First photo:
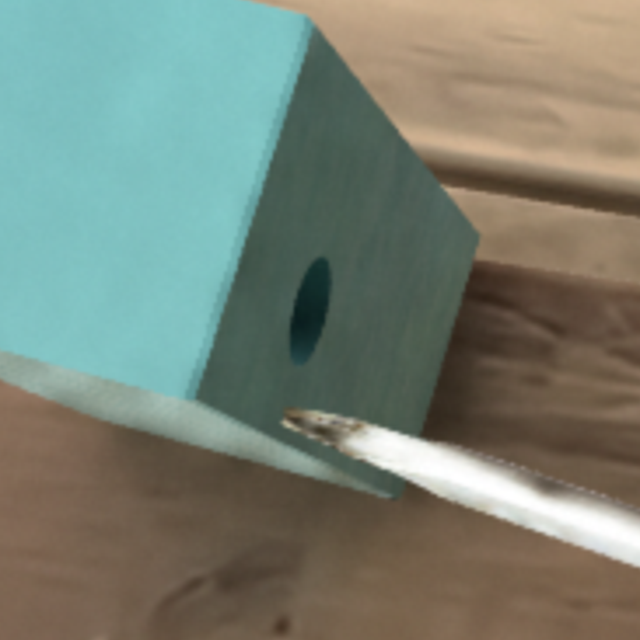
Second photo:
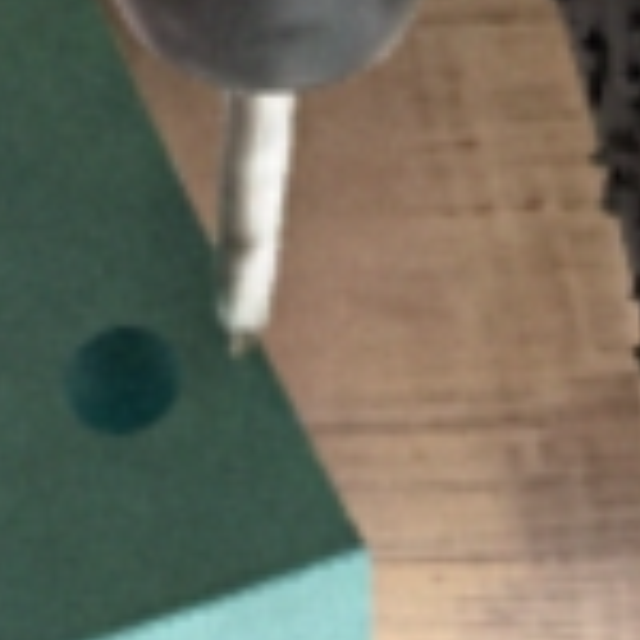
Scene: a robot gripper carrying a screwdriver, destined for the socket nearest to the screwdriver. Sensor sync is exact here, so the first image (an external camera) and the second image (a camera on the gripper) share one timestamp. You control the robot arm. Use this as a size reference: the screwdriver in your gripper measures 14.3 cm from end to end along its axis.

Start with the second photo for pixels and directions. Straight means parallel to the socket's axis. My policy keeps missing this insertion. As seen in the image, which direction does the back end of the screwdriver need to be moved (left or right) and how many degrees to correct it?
Left, 5 degrees
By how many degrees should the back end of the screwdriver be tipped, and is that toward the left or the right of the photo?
5°, toward the left.
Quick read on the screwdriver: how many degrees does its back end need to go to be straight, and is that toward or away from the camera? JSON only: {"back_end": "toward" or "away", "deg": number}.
{"back_end": "away", "deg": 2}
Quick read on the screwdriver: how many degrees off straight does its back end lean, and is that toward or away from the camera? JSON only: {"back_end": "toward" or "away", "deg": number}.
{"back_end": "toward", "deg": 2}
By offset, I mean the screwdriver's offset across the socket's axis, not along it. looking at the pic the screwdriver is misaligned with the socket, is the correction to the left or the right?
to the left
